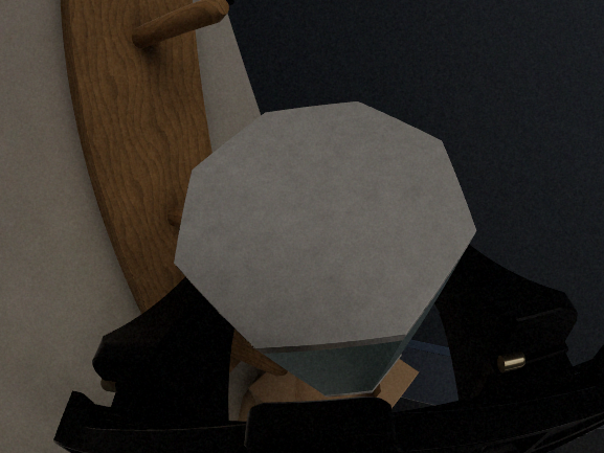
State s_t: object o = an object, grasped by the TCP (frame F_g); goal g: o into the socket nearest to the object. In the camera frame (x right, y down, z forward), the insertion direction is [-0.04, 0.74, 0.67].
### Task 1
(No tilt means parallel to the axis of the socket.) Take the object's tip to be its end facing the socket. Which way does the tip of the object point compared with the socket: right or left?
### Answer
Right
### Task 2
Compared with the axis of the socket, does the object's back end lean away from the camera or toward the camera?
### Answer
toward
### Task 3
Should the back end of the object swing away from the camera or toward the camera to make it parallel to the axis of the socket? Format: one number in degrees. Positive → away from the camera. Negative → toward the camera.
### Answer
14.8
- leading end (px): x=344, y=343
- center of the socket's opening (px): x=337, y=379
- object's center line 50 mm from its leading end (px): x=341, y=326
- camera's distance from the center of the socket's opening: 32.9 cm
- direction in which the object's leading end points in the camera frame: [0.08, 0.56, 0.82]
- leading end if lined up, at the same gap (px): x=343, y=343
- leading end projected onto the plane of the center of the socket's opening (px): x=337, y=379
